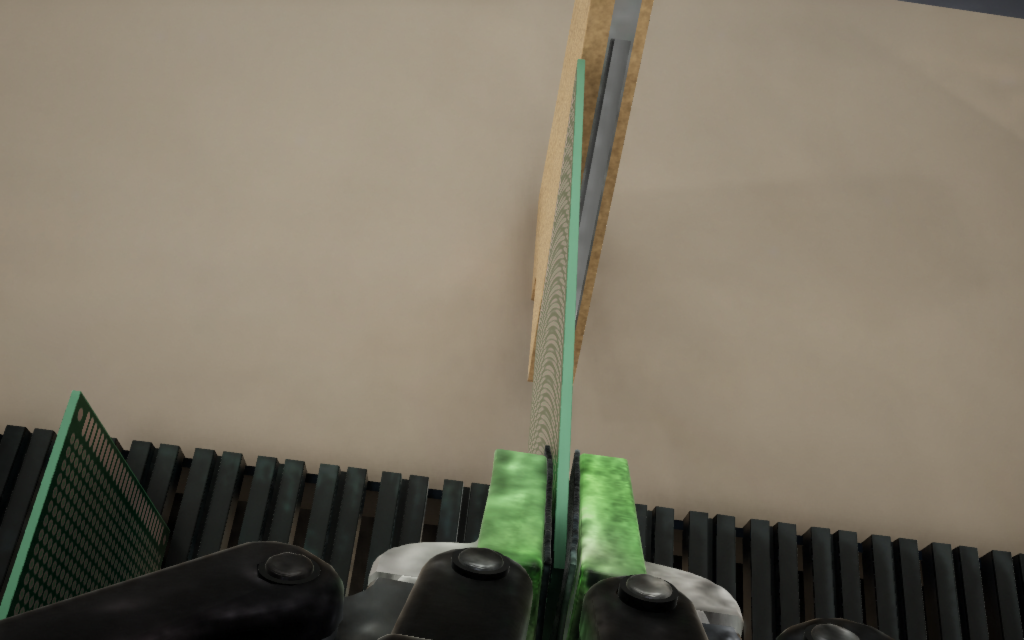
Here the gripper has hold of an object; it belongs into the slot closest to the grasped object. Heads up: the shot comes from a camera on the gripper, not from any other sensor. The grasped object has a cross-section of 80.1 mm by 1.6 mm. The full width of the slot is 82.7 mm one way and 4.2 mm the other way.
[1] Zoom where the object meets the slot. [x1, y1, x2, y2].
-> [270, 0, 880, 610]
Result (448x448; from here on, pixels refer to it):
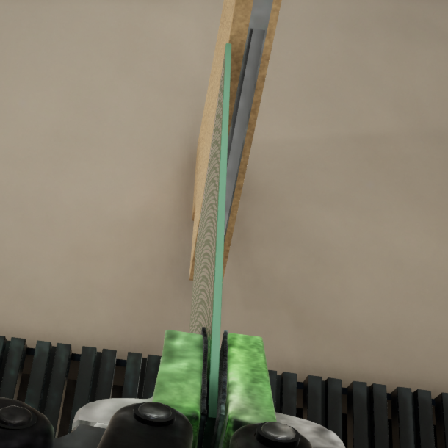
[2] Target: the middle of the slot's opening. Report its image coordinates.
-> [234, 149]
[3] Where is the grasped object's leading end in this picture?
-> [211, 157]
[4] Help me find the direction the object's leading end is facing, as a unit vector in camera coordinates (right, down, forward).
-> [0.07, -0.69, 0.72]
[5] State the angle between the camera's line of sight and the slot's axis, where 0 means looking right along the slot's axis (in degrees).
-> 37
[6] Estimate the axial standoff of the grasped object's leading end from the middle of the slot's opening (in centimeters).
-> 0.14
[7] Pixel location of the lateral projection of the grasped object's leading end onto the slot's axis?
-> [234, 152]
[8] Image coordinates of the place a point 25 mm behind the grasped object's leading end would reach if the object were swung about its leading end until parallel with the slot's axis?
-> [208, 209]
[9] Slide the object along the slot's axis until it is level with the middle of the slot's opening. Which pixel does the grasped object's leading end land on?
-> [211, 154]
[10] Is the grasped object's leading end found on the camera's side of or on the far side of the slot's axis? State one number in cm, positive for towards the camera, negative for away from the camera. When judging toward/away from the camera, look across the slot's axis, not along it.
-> -0.23
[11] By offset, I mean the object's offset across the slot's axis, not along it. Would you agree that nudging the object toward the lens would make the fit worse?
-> No
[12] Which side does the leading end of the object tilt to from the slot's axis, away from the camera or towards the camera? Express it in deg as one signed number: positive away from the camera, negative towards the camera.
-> -1
